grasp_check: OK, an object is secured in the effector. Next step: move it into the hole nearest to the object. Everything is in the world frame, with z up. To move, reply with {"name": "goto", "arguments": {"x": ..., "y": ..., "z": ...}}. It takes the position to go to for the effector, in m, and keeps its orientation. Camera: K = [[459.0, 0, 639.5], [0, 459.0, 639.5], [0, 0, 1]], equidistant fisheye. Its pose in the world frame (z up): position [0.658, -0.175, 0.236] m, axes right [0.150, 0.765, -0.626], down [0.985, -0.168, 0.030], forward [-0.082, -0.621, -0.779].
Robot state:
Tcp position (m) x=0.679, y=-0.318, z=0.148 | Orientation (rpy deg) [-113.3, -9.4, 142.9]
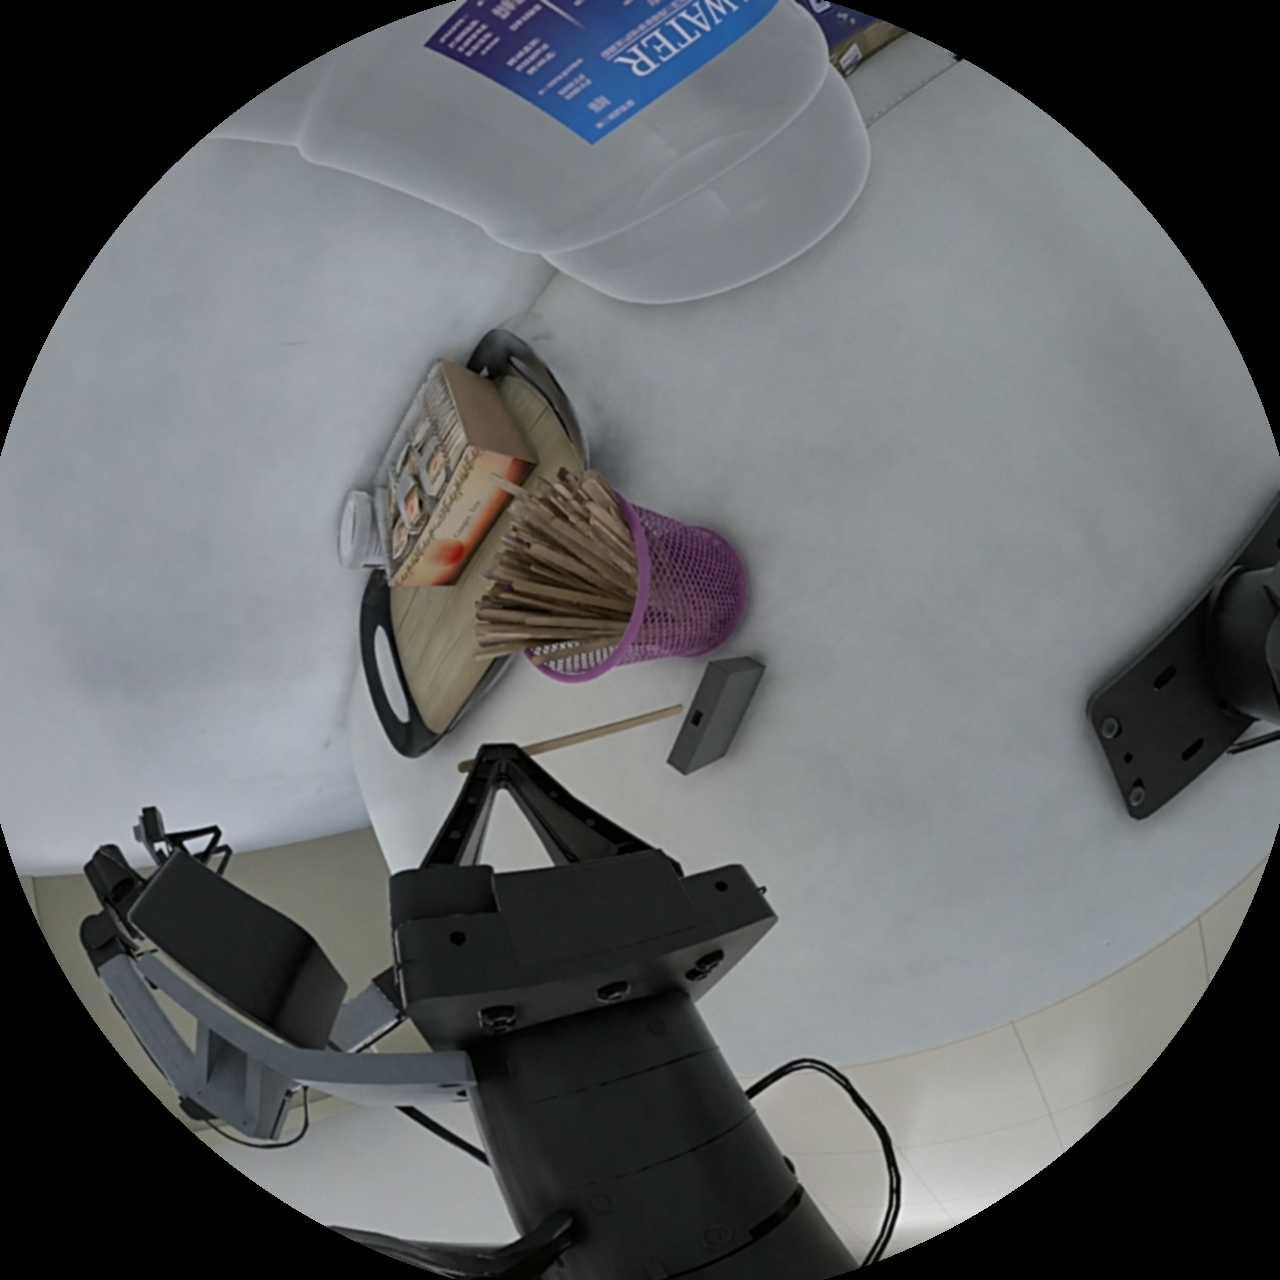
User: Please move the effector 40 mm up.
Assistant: {"name": "goto", "arguments": {"x": 0.679, "y": -0.318, "z": 0.188}}
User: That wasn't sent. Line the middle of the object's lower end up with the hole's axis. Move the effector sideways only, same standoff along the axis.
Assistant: {"name": "goto", "arguments": {"x": 0.686, "y": -0.319, "z": 0.148}}
